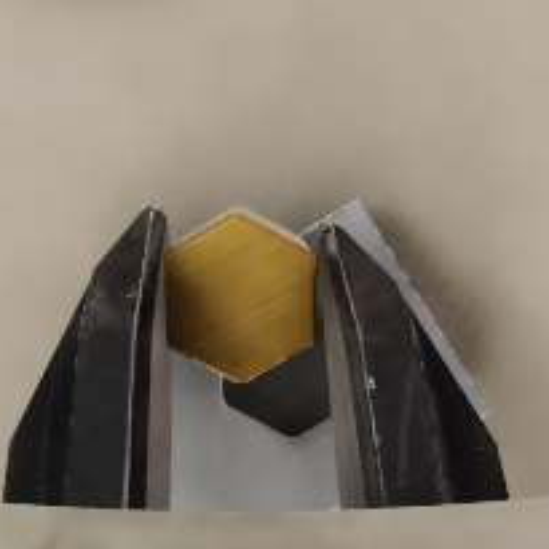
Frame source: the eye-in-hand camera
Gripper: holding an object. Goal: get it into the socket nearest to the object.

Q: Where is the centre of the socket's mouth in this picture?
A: (293, 371)
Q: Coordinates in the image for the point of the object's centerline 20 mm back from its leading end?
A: (238, 299)
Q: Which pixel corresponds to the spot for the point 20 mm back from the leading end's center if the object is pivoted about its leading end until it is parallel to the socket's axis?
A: (238, 286)
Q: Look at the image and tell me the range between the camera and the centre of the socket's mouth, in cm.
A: 16.0 cm
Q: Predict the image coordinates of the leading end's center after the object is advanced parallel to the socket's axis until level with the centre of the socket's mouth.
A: (239, 280)
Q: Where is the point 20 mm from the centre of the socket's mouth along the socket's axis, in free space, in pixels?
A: (300, 389)
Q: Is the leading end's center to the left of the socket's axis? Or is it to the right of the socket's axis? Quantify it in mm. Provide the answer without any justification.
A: left, 8.0 mm
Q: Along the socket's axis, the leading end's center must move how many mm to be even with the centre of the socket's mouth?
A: Hard to tell when looking along the axis: roughly 0 to 14 mm. A look from the side would help.
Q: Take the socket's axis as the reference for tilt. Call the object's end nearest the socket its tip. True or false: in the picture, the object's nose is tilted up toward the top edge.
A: True
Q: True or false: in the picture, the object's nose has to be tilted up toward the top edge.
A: False
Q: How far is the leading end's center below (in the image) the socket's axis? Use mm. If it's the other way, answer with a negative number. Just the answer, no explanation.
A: -14.0
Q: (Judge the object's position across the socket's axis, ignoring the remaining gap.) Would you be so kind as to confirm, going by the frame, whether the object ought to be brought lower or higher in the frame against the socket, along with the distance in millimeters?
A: Lower, 14.0 mm
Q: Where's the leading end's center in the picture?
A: (239, 280)
